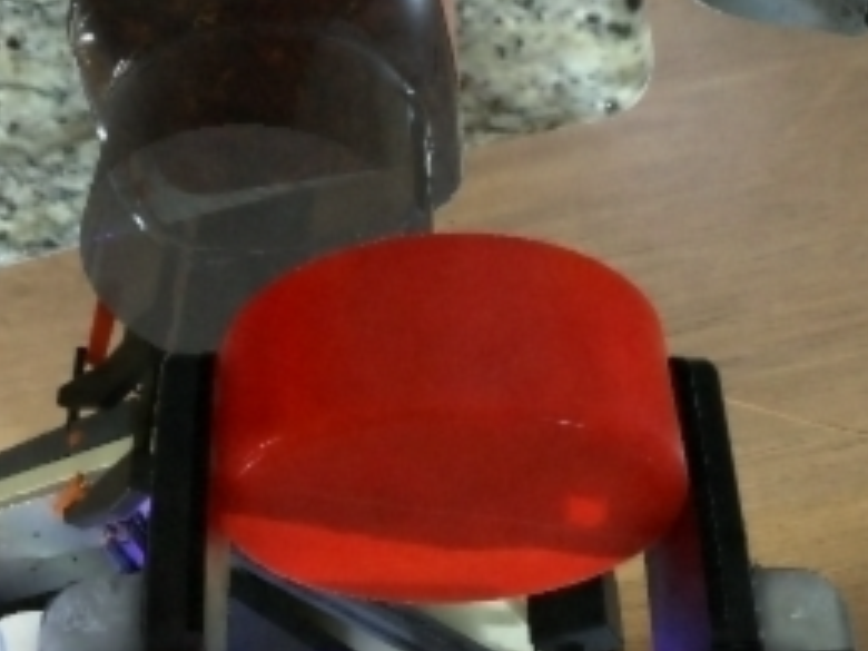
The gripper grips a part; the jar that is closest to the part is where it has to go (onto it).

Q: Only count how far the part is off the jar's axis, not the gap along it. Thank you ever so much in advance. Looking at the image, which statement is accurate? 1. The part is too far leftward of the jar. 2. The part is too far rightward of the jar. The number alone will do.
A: 2
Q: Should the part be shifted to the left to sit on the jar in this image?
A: Yes
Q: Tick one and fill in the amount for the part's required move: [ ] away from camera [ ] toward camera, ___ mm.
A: Away from camera, 3.4 mm
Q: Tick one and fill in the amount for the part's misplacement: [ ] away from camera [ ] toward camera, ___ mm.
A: Toward camera, 3.4 mm
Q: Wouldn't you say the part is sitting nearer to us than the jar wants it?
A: Yes
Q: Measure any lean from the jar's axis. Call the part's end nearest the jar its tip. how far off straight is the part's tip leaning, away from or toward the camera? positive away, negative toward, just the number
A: -6°
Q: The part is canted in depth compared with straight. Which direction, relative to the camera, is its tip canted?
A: Toward the camera
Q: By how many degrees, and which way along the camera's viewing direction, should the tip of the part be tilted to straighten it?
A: 6° away from the camera
